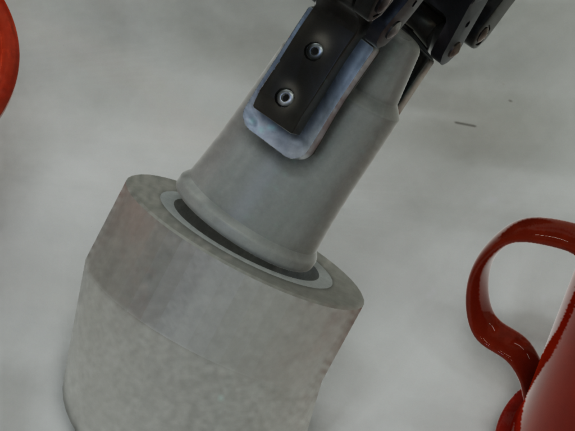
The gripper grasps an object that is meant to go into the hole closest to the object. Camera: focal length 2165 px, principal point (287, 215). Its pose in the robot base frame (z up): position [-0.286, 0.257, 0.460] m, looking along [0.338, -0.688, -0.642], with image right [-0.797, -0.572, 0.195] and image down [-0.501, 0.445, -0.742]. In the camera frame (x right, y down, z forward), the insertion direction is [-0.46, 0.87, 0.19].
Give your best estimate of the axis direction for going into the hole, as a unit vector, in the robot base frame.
[0.00, 0.52, -0.86]
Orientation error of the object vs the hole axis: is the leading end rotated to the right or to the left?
left
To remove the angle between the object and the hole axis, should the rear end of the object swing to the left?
yes
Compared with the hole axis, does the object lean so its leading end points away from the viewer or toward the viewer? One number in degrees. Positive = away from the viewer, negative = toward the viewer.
1.8
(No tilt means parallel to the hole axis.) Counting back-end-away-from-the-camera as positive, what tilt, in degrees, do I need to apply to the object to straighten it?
1.8 degrees
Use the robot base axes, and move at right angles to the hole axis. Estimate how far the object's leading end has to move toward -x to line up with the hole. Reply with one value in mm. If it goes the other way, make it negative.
2.6
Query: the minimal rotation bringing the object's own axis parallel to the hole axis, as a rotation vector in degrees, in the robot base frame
[0, 5, 3]
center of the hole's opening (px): (246, 239)
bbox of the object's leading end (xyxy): [174, 181, 309, 275]
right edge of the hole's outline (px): (319, 277)
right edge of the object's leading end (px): (309, 272)
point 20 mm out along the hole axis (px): (279, 177)
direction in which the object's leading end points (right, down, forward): [-0.55, 0.81, 0.22]
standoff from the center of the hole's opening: 2.2 mm
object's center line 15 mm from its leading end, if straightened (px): (266, 181)
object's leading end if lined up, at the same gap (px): (250, 232)
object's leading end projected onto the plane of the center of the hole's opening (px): (238, 234)
